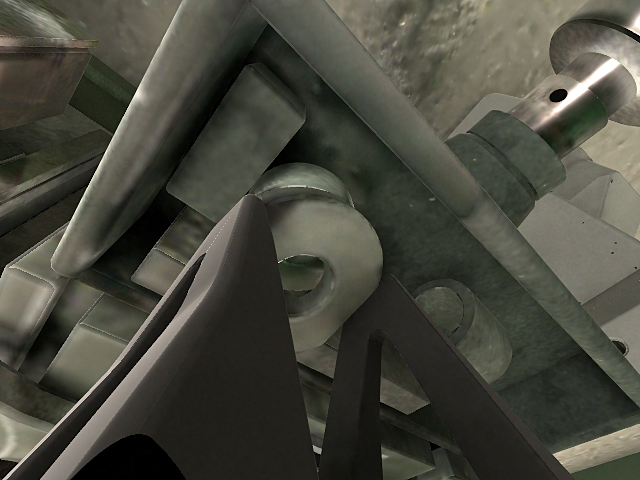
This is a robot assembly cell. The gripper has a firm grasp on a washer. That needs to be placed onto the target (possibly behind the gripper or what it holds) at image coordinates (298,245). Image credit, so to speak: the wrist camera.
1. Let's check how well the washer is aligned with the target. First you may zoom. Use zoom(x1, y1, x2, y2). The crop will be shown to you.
zoom(160, 100, 470, 410)
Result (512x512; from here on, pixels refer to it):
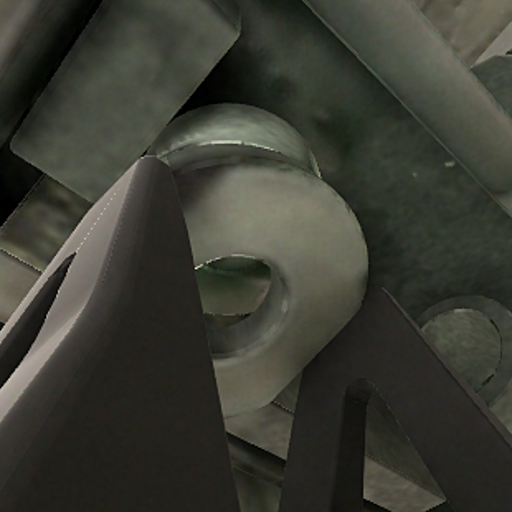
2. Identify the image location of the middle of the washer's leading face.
(218,283)
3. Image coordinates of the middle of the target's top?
(228,240)
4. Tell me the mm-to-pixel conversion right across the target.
5.2
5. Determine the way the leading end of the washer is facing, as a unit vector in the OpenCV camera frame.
[-0.30, -0.45, 0.84]
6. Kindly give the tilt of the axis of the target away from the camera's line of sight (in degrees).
34.4
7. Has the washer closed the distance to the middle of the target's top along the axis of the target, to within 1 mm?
no
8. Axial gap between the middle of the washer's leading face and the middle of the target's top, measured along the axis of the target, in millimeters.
16.4 mm
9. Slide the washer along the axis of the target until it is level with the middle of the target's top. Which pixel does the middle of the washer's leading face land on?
(221,227)
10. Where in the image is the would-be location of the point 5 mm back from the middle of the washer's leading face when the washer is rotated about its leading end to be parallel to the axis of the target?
(216,304)
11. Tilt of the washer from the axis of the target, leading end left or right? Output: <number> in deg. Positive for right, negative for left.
-15.0
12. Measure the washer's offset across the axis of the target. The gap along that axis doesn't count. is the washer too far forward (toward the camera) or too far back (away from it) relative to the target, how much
too far forward, 2.8 mm
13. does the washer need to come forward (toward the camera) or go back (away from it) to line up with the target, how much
back, 2.8 mm
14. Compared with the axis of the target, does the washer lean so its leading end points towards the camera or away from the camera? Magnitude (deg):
6.8 degrees away
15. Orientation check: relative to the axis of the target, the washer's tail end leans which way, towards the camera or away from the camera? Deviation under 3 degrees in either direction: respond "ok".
towards
